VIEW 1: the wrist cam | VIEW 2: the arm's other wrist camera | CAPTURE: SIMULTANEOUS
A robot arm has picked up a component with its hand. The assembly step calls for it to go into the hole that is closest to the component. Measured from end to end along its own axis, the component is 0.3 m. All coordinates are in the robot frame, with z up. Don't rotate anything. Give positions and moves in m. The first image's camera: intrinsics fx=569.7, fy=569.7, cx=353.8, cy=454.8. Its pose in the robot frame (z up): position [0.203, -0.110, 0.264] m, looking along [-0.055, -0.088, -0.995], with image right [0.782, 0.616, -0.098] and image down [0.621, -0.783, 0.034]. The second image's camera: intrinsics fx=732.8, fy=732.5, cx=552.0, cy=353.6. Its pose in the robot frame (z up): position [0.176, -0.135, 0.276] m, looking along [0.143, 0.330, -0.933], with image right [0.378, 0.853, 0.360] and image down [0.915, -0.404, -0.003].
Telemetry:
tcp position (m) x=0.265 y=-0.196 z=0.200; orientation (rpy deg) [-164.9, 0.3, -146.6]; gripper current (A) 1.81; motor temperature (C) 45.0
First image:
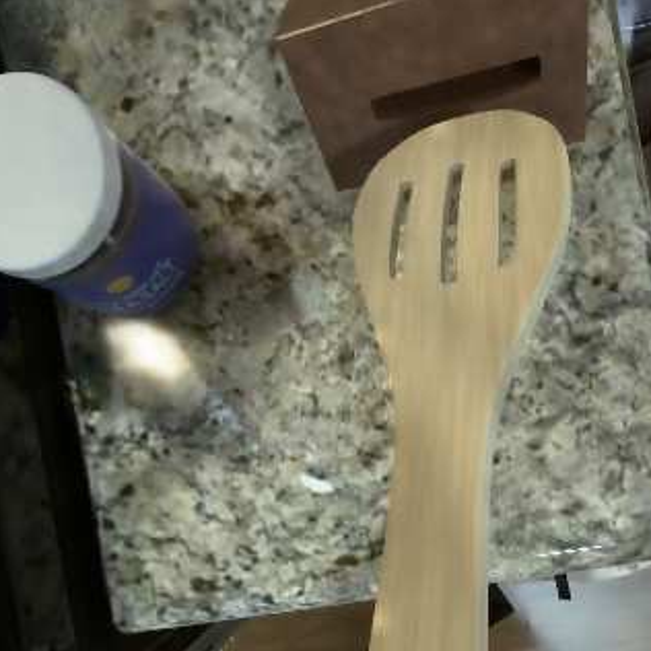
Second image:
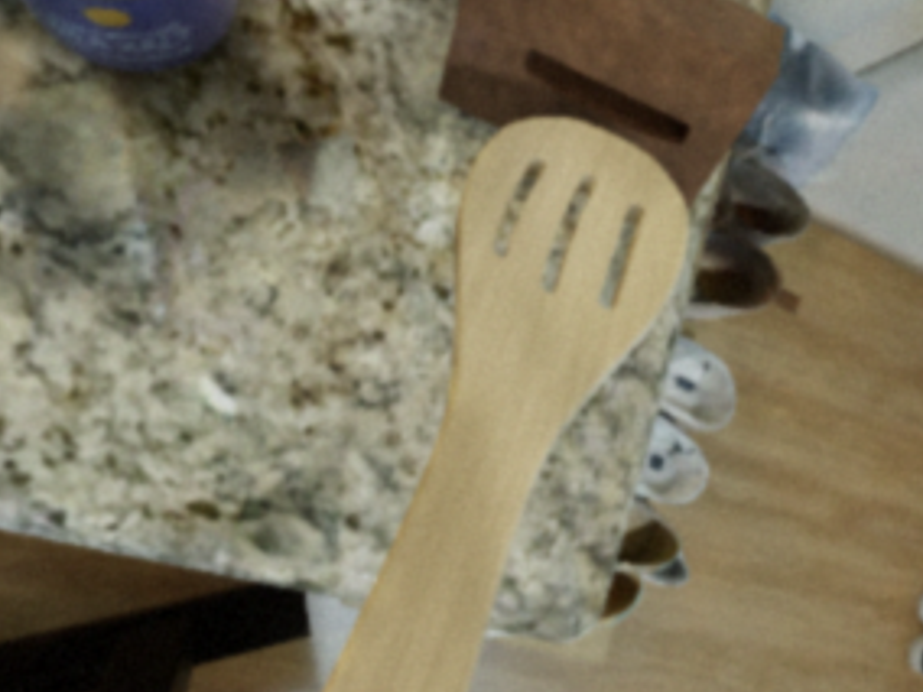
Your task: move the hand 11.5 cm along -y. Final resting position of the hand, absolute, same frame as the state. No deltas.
x=0.265 y=-0.311 z=0.200
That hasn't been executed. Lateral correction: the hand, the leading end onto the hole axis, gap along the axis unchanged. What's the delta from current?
x=-0.002 y=-0.004 z=-0.004
